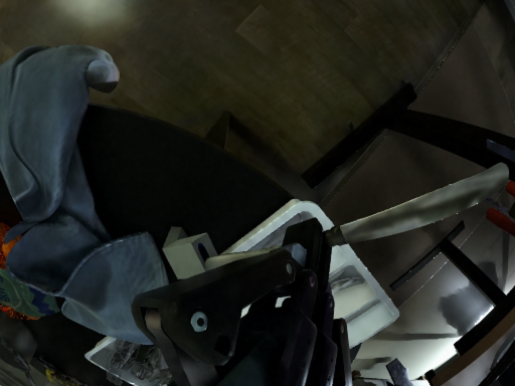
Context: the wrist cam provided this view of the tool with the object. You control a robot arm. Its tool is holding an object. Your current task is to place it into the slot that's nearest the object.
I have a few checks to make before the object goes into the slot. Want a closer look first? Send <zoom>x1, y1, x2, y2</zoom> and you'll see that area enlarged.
<zoom>140, 220, 250, 330</zoom>
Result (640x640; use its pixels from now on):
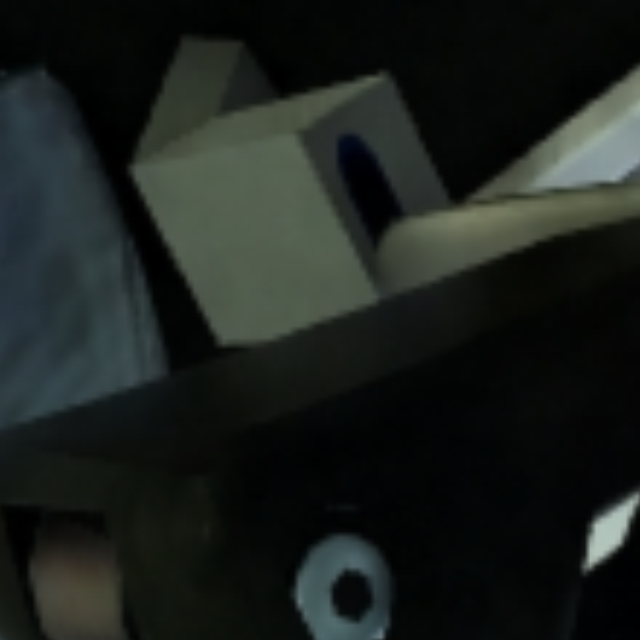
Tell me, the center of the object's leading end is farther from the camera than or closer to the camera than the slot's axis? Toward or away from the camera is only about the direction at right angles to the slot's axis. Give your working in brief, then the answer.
Leading end at [390, 290], slot at [382, 214]
Gap along the axis ≈ 5.4 mm
Pushed straight in, it lands at [367, 292]
Its miss has a component of 24.7 px closer to the camera
Scale that way ≈ 5.2 px/mm
Offset = 24.7 / 5.2 = 4.8 mm
Final answer: Closer
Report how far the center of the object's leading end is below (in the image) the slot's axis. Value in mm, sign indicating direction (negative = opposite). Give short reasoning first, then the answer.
Leading end at [390, 290], slot at [382, 214]
Gap along the axis ≈ 5.4 mm
Pushed straight in, it lands at [367, 292]
Its miss has a component of 75.9 px down in the image
Scale that way ≈ 6.7 px/mm
Offset = 75.9 / 6.7 = 11.3 mm
Final answer: 11.3
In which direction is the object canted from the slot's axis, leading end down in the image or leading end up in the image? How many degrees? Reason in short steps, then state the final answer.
Leading end at [390, 290]
10 mm back along its center line: [435, 281]
If it were straight, that would be at [434, 286]
The difference has a component of 5.1 px up in the image
At about 7.11 px/mm, that's 5.1 / 7.11 = 0.7 mm
Its back end leans asin(0.7 / 10) = 4° that way, so its leading end points down in the image
Final answer: Down, 4°
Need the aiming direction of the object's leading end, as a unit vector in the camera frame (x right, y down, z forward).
[-0.77, 0.34, 0.54]
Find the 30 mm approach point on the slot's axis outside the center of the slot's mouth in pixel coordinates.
[519, 193]
